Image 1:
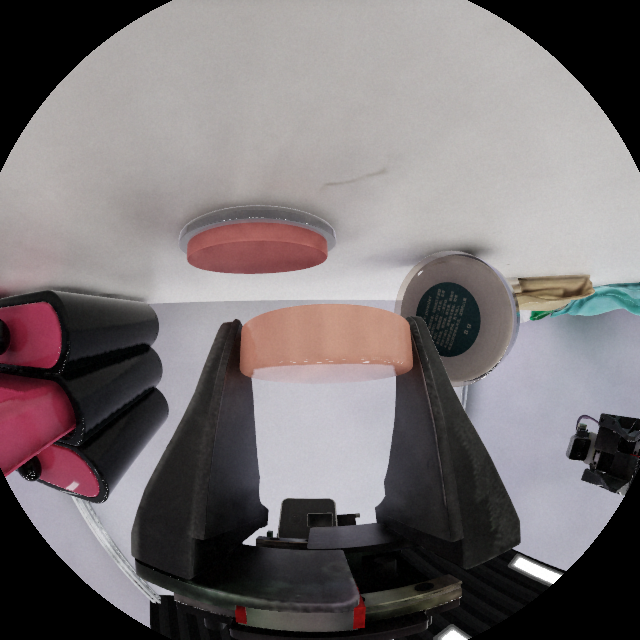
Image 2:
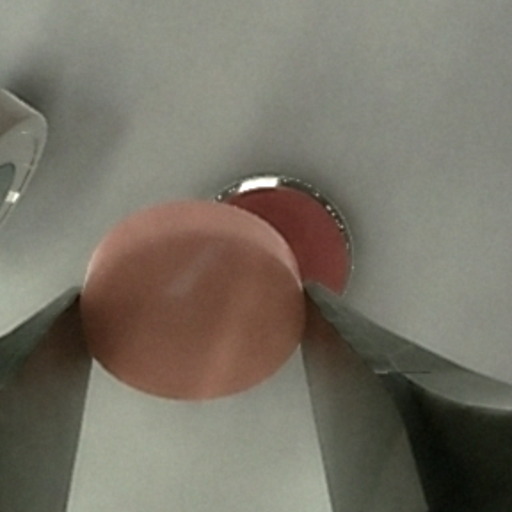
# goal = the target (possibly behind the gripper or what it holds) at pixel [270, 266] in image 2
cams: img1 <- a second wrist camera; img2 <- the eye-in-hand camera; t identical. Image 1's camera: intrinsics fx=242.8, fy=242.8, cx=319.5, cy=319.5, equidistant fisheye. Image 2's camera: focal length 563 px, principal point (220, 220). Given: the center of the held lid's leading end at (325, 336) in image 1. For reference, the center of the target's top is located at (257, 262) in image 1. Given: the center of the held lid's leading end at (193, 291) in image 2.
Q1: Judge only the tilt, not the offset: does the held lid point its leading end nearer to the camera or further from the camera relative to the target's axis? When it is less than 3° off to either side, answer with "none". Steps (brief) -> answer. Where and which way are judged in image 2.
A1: If it were straight, the held lid would be seen about 18° from end-on
It's seen about 39° from end-on
Its back end leans 39 - 18 = 21° further from the camera, so its leading end points nearer to the camera
So: nearer
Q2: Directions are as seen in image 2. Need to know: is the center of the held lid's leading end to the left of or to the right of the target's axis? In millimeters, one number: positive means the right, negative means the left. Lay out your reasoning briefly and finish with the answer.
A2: Leading end at (193, 291), target at (270, 266)
Gap along the axis ≈ 26.1 mm
Pushed straight on, it lands at (196, 264)
Its miss has a component of 72.8 px to the left
Scale that way ≈ 3.24 px/mm
Offset = 72.8 / 3.24 = 22.5 mm
So: -22.5
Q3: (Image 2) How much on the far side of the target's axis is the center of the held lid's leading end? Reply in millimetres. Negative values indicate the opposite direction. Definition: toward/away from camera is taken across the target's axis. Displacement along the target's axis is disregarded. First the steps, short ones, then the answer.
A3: Image 2: leading end at (193, 291), target at (270, 266)
Image 1: leading end at (325, 336), target at (257, 262)
Let g be the gap along the axis, d the offset away from image 2's camera, and s the offset to the right in image 2
s ≈ -22.5 mm
In image 2 it looks -0.4 mm out along the axis: 0.29 g + 0.93 d + 0.21 s = -0.4
In image 1 it looks 24.4 mm out along the axis: 0.98 g - 0.2 d + 0.08 s = 24.4
Solving: g = 26.0 mm, d = -3.5 mm
So: -3.5
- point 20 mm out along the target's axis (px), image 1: (258, 320)
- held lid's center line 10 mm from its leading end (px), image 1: (326, 365)
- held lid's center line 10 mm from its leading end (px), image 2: (193, 317)
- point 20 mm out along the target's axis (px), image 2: (277, 286)
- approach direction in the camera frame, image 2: [-0.01, -0.19, 0.98]
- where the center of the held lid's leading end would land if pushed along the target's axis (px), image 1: (323, 259)
